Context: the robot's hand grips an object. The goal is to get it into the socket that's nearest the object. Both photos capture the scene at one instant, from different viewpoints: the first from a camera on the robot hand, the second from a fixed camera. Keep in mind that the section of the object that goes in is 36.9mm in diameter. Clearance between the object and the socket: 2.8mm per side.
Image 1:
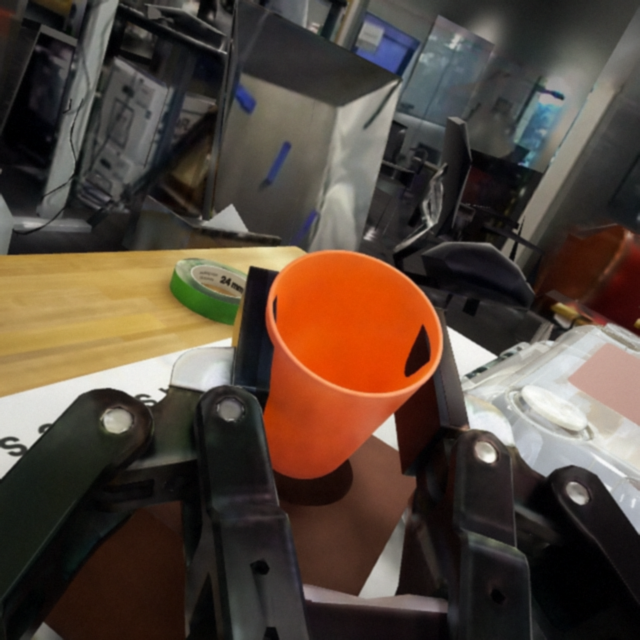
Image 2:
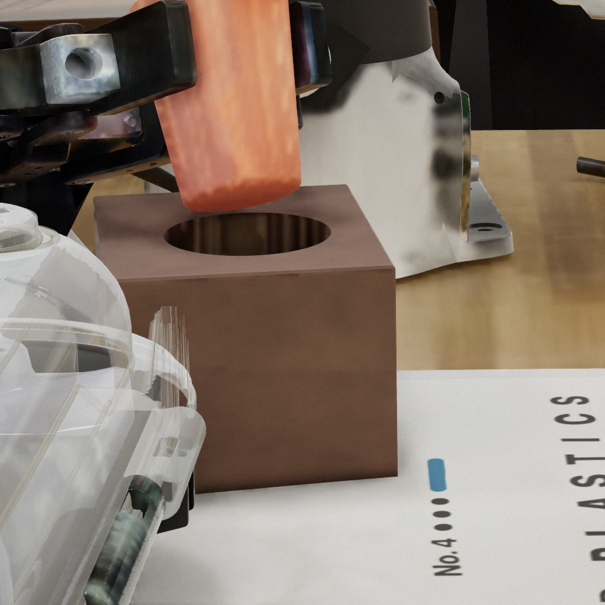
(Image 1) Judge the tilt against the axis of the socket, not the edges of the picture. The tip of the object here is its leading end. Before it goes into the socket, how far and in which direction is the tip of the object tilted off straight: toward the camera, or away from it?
26° away from the camera

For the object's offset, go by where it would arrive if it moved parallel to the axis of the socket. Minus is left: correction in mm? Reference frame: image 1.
-0.6 mm

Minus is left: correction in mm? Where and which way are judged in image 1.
-0.6 mm

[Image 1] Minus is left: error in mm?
0.6 mm
